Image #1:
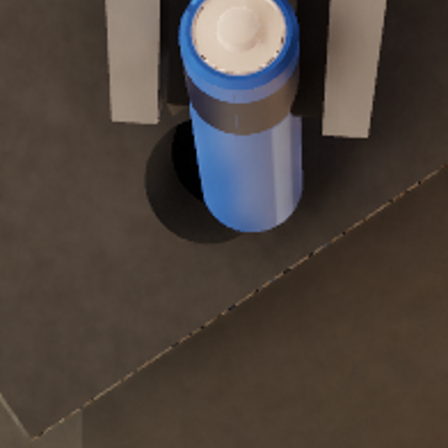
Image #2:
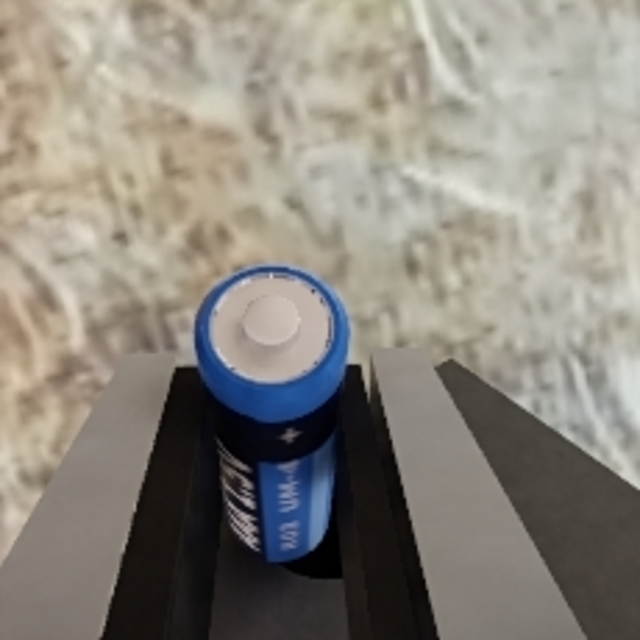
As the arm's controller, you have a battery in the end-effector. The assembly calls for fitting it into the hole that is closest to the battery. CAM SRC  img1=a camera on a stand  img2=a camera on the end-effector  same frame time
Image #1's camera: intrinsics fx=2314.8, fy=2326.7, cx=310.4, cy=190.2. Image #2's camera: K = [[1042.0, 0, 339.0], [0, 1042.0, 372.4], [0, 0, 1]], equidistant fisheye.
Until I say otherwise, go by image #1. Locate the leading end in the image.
[252, 187]
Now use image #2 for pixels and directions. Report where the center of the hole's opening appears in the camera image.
[325, 530]
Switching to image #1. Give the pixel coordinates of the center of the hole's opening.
[208, 181]
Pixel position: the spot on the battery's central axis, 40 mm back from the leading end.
[239, 38]
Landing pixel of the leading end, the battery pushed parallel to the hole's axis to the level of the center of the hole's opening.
[254, 184]
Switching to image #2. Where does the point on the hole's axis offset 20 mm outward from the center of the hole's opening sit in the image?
[330, 381]
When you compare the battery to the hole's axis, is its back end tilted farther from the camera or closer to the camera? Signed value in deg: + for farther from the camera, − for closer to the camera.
-26
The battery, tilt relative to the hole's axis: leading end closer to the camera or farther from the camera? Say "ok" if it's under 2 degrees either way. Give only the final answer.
farther
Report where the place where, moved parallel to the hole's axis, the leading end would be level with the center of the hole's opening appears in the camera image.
[278, 530]
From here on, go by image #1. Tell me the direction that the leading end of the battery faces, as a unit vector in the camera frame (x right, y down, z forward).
[0.00, 0.31, 0.95]
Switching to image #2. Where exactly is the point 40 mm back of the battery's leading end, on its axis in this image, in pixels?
[271, 339]
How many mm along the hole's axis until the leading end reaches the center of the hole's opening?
2.3 mm
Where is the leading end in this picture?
[278, 515]
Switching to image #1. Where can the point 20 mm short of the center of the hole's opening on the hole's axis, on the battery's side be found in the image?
[188, 208]
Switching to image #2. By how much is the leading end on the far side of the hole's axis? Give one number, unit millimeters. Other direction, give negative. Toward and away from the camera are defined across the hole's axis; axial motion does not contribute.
-0.2
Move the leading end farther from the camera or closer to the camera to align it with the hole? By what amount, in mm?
farther, 0.2 mm
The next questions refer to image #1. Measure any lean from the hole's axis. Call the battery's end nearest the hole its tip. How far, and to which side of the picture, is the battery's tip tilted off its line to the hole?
2° to the left
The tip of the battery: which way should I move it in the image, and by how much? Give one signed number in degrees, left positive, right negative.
-2°
